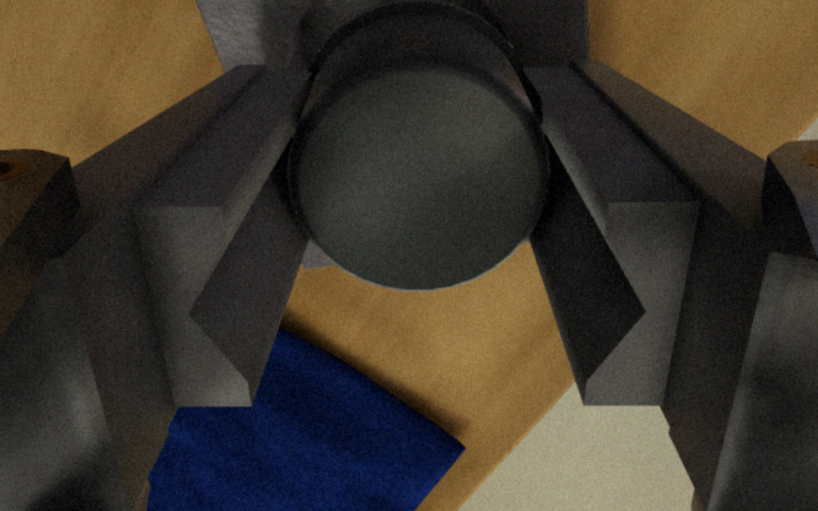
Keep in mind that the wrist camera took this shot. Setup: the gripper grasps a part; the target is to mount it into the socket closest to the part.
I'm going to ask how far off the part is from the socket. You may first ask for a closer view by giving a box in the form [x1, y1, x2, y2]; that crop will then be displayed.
[170, 0, 680, 510]
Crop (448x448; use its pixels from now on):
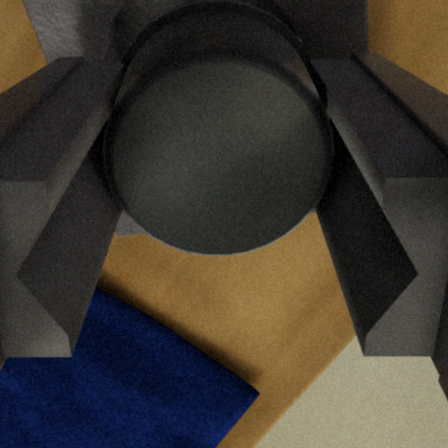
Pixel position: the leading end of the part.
(216, 105)
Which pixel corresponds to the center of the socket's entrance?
(201, 74)
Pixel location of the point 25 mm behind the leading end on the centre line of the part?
(218, 164)
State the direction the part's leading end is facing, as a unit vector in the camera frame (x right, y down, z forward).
[0.00, -0.52, 0.85]
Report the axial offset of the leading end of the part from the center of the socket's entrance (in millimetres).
9 mm
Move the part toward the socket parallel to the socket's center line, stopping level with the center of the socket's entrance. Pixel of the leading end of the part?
(218, 82)
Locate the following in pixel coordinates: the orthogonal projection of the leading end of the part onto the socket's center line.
(199, 98)
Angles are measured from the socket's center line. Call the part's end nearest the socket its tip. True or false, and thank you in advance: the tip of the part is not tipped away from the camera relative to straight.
False
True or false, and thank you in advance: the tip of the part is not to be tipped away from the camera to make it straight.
True
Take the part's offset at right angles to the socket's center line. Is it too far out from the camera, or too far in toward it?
Too far out from the camera, 1 mm.
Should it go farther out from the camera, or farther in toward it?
Farther in toward the camera, 1 mm.
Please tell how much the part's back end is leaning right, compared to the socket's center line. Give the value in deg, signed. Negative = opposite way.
2
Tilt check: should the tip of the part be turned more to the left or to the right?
right
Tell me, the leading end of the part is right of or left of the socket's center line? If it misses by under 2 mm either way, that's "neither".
Right
